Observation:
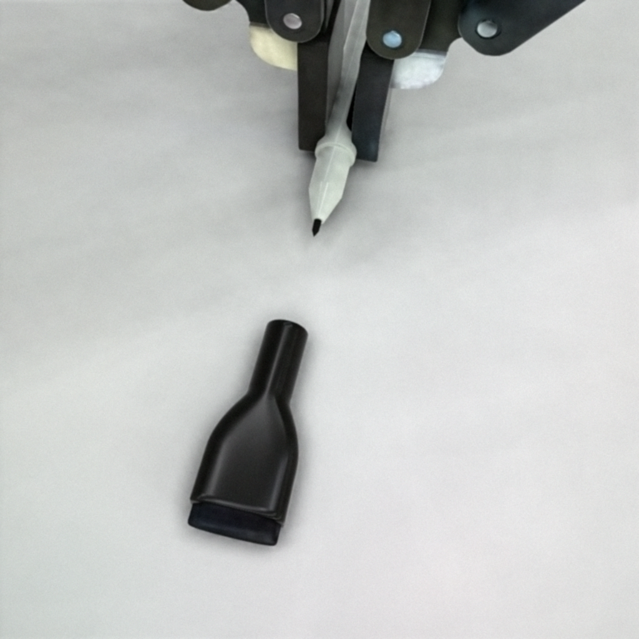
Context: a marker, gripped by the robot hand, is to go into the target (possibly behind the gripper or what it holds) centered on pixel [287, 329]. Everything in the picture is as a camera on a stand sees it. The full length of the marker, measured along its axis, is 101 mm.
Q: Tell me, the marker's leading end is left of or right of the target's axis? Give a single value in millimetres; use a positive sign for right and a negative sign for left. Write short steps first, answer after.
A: Leading end at (313, 237), target at (287, 329)
Gap along the axis ≈ 25.2 mm
Pushed straight in, it lands at (288, 326)
Its miss has a component of 0.2 px right
Scale that way ≈ 4.35 px/mm
Offset = 0.2 / 4.35 = 0.0 mm
Answer: 0.0
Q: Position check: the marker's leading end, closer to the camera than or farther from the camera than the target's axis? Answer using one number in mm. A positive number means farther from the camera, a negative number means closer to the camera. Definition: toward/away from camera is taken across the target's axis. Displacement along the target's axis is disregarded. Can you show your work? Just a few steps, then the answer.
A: Leading end at (313, 237), target at (287, 329)
Gap along the axis ≈ 25.2 mm
Pushed straight in, it lands at (288, 326)
Its miss has a component of 3.7 px closer to the camera
Scale that way ≈ 1.91 px/mm
Offset = 3.7 / 1.91 = 1.9 mm
Answer: -1.9
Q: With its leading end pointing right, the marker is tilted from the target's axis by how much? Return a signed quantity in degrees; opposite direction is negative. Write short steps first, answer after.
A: Leading end at (313, 237)
50 mm back along its center line: (352, 89)
If it were straight, that would be at (354, 91)
The difference has a component of 2.4 px left
At about 3.61 px/mm, that's 2.4 / 3.61 = 0.7 mm
Its tail end leans asin(0.7 / 50) = 1° that way, so its leading end points right
Answer: 1
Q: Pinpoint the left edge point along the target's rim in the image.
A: (269, 324)
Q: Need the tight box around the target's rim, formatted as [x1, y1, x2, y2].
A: [269, 320, 305, 338]
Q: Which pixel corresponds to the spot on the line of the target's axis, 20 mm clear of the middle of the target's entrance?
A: (307, 258)
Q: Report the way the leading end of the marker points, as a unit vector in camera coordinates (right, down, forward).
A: [-0.21, 0.87, -0.45]
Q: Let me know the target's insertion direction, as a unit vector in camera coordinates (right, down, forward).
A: [-0.22, 0.86, -0.46]
